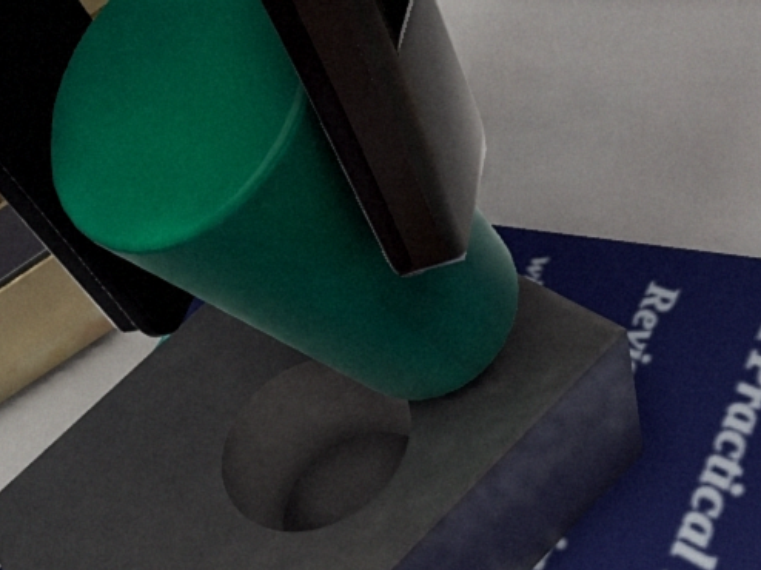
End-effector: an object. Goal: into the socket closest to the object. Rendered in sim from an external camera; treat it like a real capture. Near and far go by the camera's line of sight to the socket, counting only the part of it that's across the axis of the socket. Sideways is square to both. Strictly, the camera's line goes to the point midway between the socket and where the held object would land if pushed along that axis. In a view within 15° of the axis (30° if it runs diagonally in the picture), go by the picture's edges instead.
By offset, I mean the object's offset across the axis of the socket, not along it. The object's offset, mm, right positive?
25.0 mm
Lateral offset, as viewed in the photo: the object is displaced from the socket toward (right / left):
Right
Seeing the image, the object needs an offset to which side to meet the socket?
The left
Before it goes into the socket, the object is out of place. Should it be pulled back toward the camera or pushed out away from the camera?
Pulled back
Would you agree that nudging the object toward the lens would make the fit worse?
No
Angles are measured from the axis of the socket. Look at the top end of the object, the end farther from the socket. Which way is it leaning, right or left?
Left
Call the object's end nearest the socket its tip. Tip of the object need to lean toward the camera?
Yes
